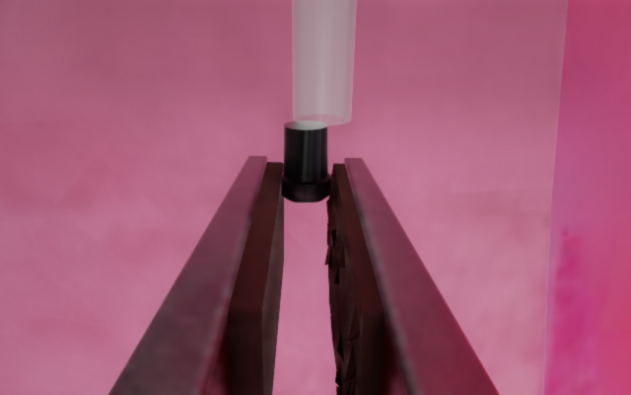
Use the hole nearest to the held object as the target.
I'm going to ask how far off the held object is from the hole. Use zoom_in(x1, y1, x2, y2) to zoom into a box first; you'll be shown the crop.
zoom_in(240, 90, 390, 240)
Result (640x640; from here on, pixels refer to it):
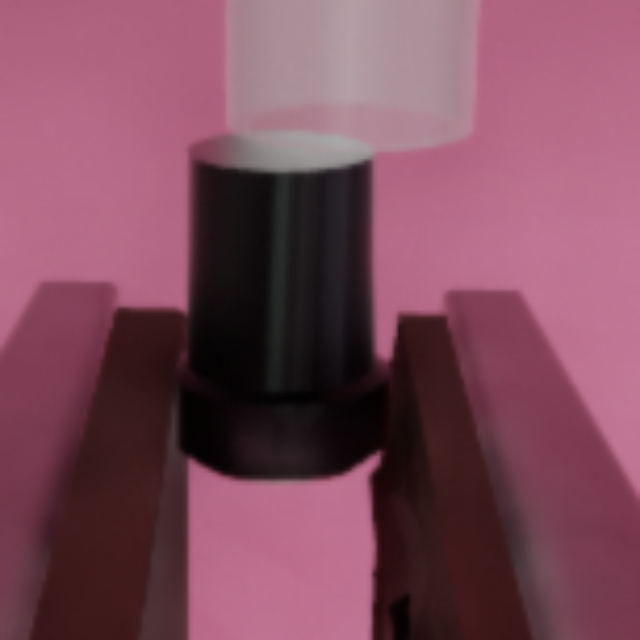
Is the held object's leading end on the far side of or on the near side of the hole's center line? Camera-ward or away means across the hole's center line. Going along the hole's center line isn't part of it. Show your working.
Leading end at [281, 150], hole at [349, 125]
Gap along the axis ≈ 0.4 mm
Pushed straight in, it lands at [281, 140]
Its miss has a component of 15.7 px to the near side
Scale that way ≈ 5.45 px/mm
Offset = 15.7 / 5.45 = 2.9 mm
Final answer: near side
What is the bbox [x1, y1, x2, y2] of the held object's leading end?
[186, 131, 376, 171]
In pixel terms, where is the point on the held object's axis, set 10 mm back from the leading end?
[280, 404]
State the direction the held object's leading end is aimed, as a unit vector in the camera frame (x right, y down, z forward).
[0.01, -0.93, -0.37]
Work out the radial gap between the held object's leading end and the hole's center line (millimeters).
3.9 mm
